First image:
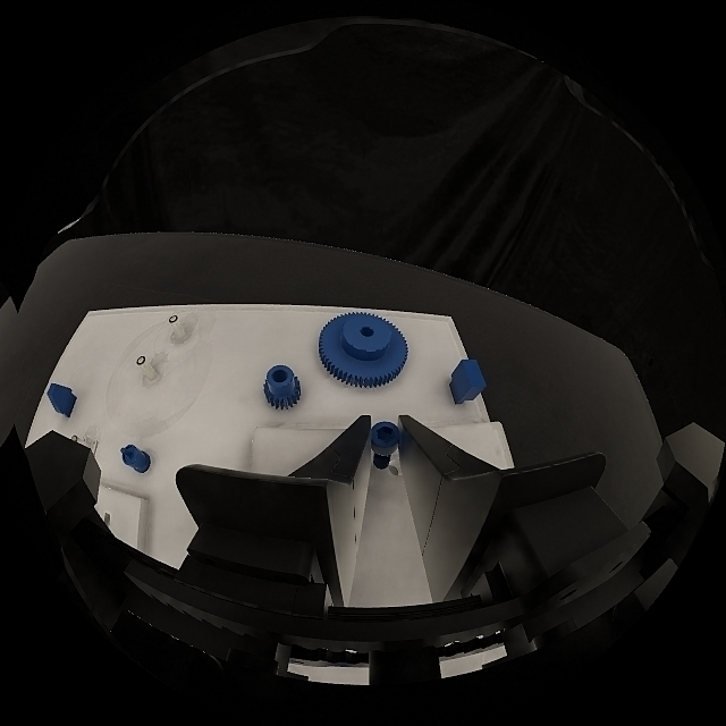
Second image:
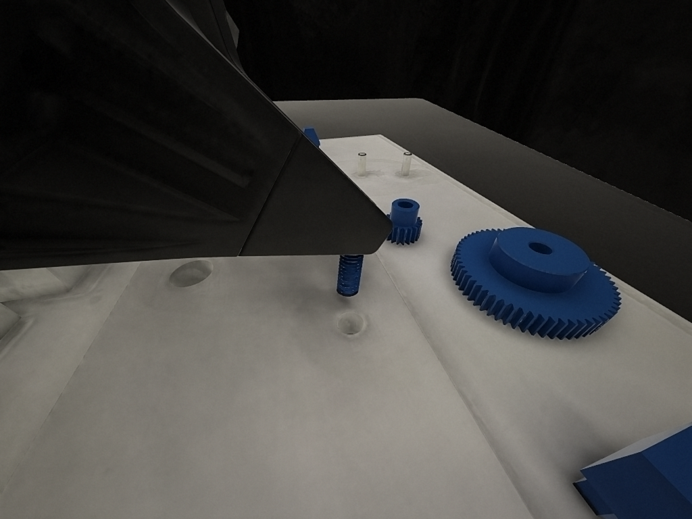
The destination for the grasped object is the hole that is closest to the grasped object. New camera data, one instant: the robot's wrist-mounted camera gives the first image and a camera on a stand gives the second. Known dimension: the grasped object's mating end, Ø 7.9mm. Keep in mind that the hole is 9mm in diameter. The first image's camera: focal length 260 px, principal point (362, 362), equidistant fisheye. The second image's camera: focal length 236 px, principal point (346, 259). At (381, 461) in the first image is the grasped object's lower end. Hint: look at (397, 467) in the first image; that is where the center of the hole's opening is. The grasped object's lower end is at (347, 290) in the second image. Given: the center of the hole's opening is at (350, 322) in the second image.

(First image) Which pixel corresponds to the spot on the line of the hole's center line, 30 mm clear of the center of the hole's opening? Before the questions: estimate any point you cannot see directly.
(417, 448)
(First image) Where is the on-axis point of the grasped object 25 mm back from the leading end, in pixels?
(384, 437)
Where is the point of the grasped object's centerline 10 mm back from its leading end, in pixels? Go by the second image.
(350, 266)
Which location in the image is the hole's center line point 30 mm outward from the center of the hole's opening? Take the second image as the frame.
(349, 254)
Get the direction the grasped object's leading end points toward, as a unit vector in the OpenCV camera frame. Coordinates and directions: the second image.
[-0.09, 0.86, 0.49]
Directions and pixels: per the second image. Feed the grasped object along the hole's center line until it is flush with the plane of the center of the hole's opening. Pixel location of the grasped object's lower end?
(347, 300)
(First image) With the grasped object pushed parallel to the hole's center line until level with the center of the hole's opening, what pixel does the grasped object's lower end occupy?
(378, 464)
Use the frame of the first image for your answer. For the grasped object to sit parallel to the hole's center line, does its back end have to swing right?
Yes
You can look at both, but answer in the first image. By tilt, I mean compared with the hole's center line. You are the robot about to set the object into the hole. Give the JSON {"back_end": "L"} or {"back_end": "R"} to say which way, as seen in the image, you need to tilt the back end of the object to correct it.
{"back_end": "R"}
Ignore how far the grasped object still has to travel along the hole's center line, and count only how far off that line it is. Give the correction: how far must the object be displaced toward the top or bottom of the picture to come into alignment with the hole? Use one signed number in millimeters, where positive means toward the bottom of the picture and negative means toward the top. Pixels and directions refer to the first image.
+1.0 mm
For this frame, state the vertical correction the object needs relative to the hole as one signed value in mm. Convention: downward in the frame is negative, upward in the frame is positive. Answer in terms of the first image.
-1.0 mm
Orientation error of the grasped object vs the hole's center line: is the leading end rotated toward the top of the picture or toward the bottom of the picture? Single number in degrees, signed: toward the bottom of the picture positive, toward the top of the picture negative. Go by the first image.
8
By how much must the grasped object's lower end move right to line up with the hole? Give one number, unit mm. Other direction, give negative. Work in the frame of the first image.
9.7
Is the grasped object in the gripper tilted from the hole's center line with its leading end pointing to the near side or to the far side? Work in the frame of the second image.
Near side
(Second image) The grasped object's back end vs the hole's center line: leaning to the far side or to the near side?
Far side
